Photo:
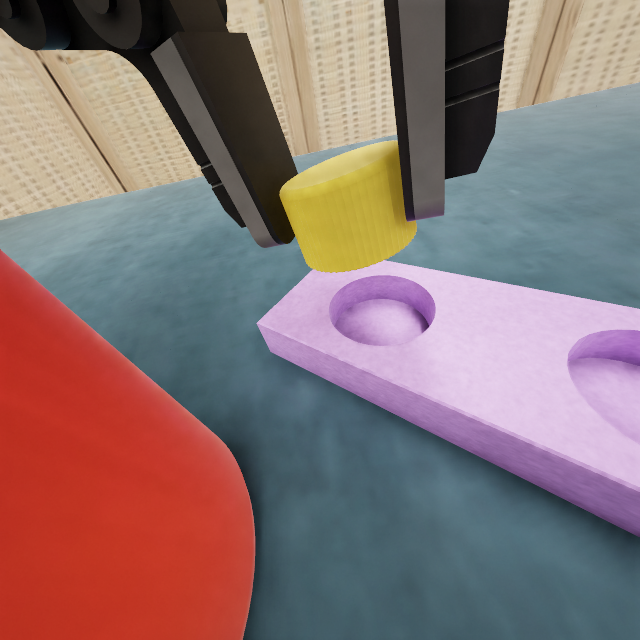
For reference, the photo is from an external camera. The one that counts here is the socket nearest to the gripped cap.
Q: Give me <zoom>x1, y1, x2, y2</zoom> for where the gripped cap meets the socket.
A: <zoom>160, 70, 500, 410</zoom>
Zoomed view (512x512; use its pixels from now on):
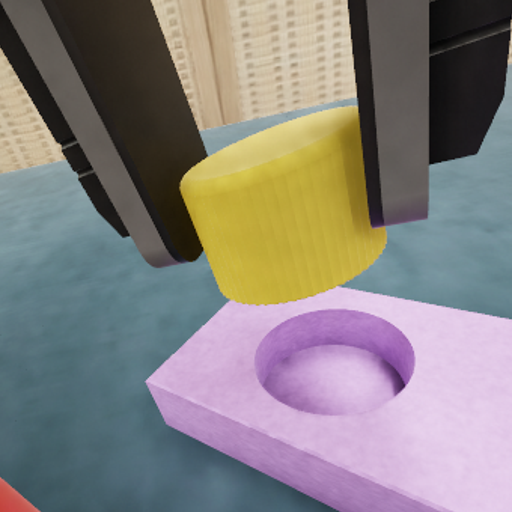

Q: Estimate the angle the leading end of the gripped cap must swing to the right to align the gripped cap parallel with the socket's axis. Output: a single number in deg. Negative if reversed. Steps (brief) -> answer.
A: Leading end at [297, 259]
10 mm back along its center line: [283, 202]
If it were straight, that would be at [293, 201]
The difference has a component of 10.8 px to the left
At about 6.35 px/mm, that's 10.8 / 6.35 = 1.7 mm
Its back end leans asin(1.7 / 10) = 10° that way, so its leading end points to the right
Answer: -10

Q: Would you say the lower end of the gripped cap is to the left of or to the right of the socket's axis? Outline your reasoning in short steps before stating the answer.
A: Leading end at [297, 259], socket at [330, 354]
Gap along the axis ≈ 21.4 mm
Pushed straight in, it lands at [304, 350]
Its miss has a component of 26.2 px to the left
Scale that way ≈ 4.82 px/mm
Offset = 26.2 / 4.82 = 5.4 mm
Answer: left

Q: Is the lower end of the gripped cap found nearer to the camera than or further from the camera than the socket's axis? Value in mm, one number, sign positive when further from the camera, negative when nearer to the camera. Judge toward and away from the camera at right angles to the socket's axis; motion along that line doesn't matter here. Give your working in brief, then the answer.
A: Leading end at [297, 259], socket at [330, 354]
Gap along the axis ≈ 21.4 mm
Pushed straight in, it lands at [304, 350]
Its miss has a component of 6.1 px further from the camera
Scale that way ≈ 3.15 px/mm
Offset = 6.1 / 3.15 = 1.9 mm
Answer: 1.9

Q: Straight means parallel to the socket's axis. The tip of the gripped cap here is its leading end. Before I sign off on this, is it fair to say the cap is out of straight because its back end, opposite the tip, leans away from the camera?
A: Yes

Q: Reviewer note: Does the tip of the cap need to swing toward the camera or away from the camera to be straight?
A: The tip needs to swing 4° away from the camera.

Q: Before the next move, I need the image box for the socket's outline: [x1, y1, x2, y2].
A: [254, 308, 415, 415]

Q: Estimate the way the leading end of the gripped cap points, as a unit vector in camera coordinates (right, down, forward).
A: [0.33, 0.73, 0.60]
